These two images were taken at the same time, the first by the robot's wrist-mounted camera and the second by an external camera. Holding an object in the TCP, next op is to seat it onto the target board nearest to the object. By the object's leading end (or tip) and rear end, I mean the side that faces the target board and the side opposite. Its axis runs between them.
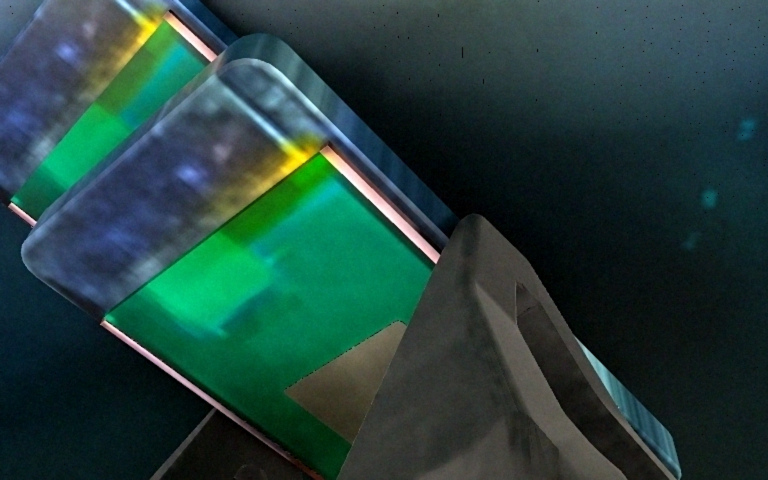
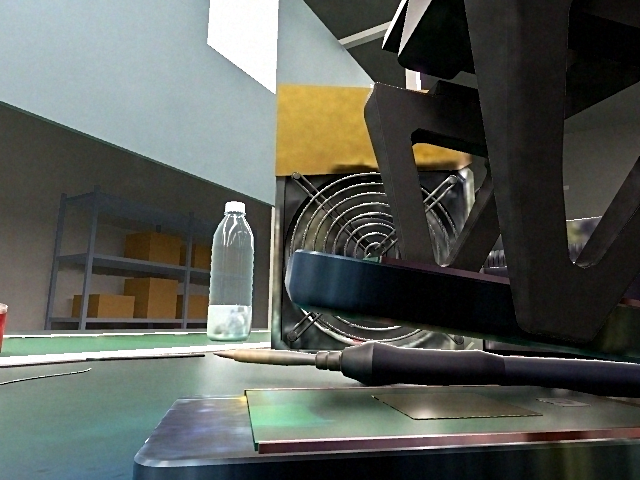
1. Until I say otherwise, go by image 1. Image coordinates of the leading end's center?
(381, 329)
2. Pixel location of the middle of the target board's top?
(257, 261)
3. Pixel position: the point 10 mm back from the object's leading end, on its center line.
(378, 370)
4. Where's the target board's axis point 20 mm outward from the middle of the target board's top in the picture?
(234, 315)
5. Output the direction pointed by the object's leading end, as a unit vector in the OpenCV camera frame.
[0.06, -0.61, 0.79]
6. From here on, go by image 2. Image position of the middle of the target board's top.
(440, 403)
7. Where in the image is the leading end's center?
(489, 332)
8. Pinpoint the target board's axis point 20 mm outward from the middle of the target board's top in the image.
(437, 311)
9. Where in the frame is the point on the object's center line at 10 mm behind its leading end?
(494, 295)
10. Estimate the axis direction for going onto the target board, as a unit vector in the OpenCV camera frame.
[-0.01, 0.98, -0.18]
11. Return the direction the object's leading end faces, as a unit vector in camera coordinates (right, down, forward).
[-0.16, 0.98, -0.08]
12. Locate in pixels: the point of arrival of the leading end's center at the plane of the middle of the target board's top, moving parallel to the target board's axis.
(492, 391)
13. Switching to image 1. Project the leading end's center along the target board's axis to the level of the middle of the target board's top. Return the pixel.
(386, 288)
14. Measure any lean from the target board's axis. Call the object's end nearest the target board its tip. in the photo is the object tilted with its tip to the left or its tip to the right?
left
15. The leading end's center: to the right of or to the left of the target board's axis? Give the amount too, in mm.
26 mm right
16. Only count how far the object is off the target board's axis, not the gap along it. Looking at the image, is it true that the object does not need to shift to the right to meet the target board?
Yes
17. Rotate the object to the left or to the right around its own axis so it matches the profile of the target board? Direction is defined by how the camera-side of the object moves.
Left
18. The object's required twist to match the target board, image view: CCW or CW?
CCW
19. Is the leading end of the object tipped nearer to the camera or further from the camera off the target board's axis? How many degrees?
10.2° nearer
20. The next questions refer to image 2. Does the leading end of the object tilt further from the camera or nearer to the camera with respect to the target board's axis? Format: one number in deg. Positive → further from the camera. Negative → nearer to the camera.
2.8
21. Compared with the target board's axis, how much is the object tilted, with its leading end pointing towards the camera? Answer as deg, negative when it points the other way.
-2.8
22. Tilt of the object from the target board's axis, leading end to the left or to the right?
Left
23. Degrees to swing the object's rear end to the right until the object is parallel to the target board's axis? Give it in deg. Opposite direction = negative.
-10.1
